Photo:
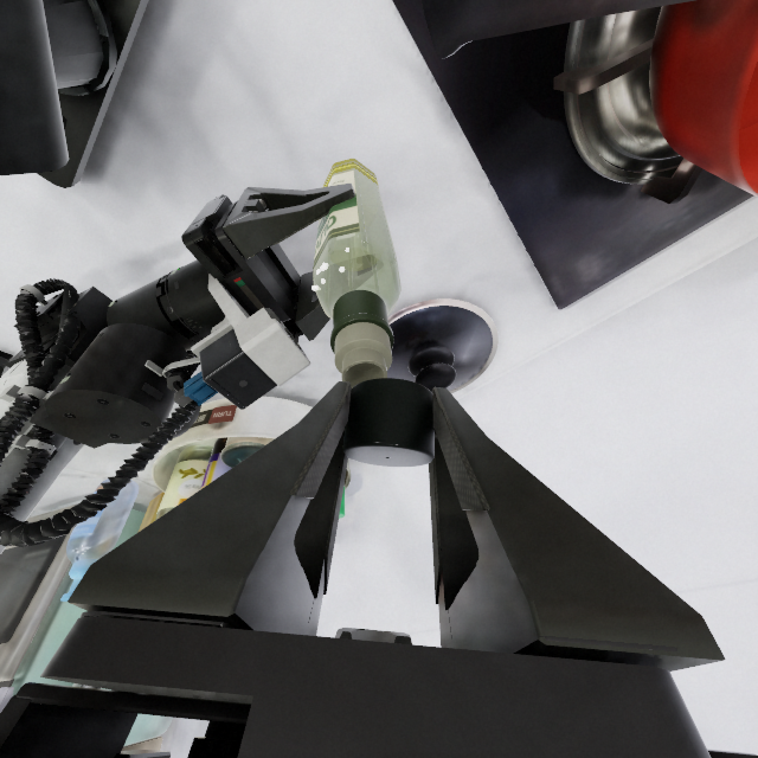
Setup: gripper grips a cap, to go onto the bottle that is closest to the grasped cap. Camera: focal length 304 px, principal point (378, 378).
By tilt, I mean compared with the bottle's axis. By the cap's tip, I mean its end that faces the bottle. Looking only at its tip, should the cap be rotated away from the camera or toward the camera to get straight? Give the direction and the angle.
Away from the camera, 14°

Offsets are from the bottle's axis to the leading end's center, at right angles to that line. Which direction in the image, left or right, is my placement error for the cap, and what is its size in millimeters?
Right, 9 mm

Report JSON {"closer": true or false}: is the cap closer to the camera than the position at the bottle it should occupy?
{"closer": true}

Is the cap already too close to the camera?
Yes

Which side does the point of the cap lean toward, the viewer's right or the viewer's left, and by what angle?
The viewer's right, 11°
